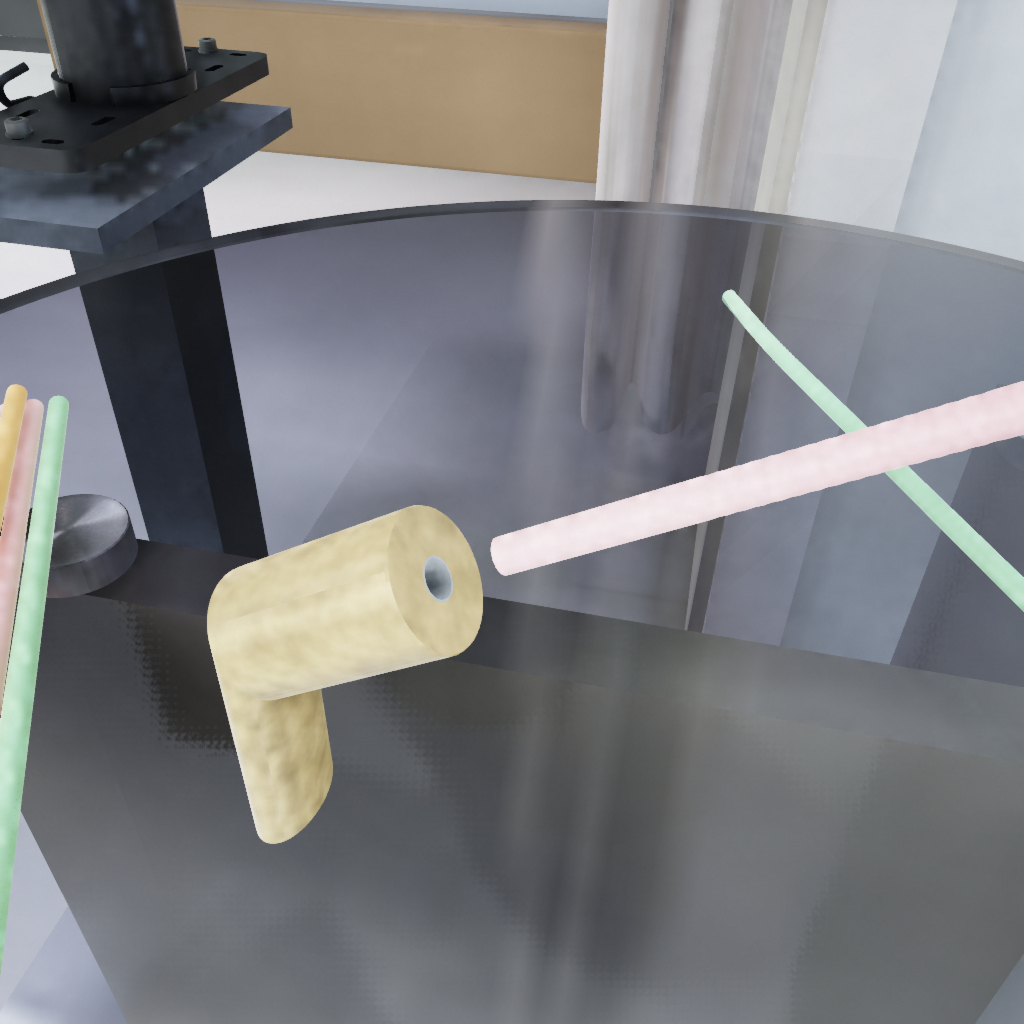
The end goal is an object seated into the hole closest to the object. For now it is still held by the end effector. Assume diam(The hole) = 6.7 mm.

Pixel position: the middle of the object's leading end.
(501, 556)
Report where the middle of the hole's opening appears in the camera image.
(438, 579)
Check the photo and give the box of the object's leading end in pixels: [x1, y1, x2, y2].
[490, 537, 511, 575]
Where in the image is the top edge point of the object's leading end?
(495, 536)
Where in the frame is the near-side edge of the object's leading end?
(492, 559)
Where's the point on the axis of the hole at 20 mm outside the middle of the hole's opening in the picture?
(546, 546)
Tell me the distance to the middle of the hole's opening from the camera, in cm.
14.7 cm
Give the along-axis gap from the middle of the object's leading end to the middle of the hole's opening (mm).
12.4
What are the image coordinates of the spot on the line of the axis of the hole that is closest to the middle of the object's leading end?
(503, 559)
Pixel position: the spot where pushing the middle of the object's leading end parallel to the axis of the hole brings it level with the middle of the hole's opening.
(435, 575)
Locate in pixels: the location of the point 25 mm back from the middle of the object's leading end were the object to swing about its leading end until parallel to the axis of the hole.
(652, 510)
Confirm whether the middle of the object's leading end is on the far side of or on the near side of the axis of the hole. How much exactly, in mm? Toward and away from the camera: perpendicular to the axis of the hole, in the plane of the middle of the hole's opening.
0.4 mm to the near side
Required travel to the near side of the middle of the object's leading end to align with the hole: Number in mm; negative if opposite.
-0.4
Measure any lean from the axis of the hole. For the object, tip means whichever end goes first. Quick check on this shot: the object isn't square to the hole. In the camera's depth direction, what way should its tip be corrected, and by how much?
Away from the camera, 3°
